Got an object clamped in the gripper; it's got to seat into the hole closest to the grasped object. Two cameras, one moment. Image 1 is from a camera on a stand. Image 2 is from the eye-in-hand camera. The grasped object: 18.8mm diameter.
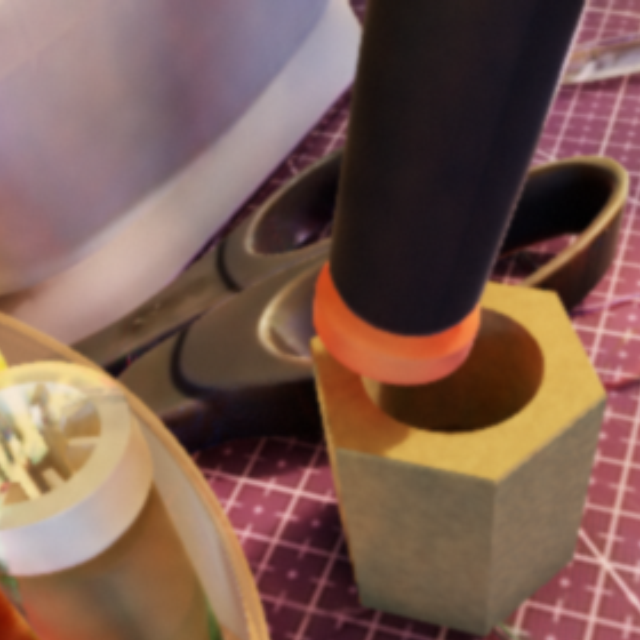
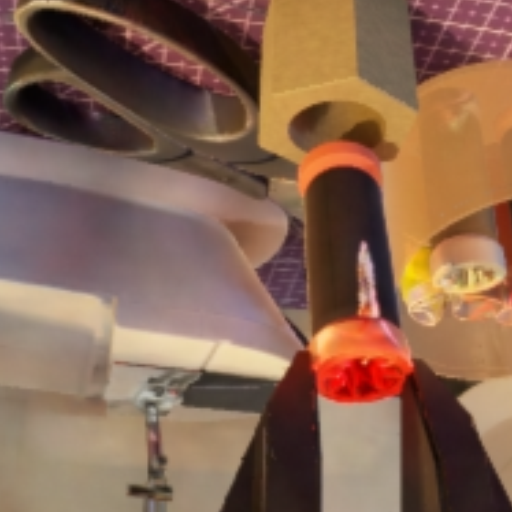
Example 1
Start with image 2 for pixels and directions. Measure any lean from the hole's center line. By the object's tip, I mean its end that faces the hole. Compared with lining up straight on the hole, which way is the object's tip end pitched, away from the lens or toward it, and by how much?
Away from the lens, 14.1°
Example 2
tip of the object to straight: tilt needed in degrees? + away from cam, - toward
-14.1°
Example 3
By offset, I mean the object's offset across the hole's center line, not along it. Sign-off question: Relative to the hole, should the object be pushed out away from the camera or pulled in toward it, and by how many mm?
In toward the camera, 7 mm
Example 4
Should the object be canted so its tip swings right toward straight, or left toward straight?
Right
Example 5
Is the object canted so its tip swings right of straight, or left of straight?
Left
